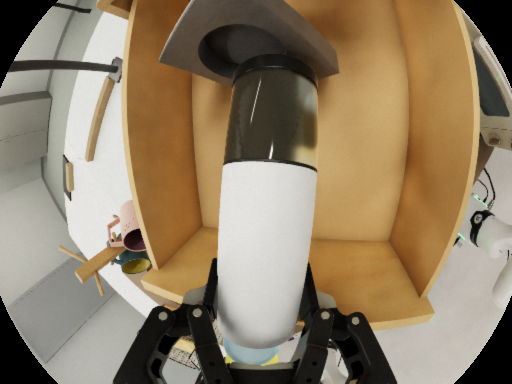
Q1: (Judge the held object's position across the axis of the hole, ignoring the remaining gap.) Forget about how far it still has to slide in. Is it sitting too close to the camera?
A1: No
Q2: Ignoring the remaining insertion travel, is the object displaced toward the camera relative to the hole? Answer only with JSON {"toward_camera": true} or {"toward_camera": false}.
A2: {"toward_camera": false}
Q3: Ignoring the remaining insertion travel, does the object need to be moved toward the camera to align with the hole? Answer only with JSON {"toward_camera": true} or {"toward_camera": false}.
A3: {"toward_camera": true}
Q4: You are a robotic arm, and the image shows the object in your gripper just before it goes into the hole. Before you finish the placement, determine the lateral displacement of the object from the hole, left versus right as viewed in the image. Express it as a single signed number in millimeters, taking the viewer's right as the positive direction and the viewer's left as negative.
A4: +26.0 mm
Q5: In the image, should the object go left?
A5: Yes
